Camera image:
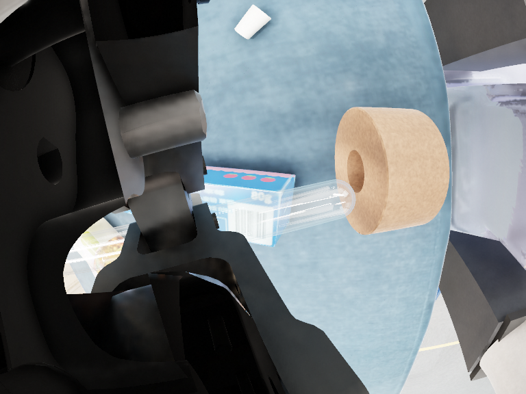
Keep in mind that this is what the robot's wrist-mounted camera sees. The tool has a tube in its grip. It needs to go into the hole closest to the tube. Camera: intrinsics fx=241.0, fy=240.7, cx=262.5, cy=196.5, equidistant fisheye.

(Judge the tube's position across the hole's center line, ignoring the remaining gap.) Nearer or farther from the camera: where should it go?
nearer
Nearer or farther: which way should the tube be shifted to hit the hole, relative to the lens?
Nearer
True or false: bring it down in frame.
False
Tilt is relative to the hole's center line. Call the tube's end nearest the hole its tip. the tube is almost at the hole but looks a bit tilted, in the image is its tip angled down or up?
its tip is angled up.
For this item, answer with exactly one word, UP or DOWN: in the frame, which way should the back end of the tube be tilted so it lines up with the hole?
UP
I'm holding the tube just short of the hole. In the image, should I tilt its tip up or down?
Down
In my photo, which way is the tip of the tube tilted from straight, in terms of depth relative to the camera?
Away from the camera
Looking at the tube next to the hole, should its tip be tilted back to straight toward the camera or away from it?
Its tip should be tilted back toward the camera.
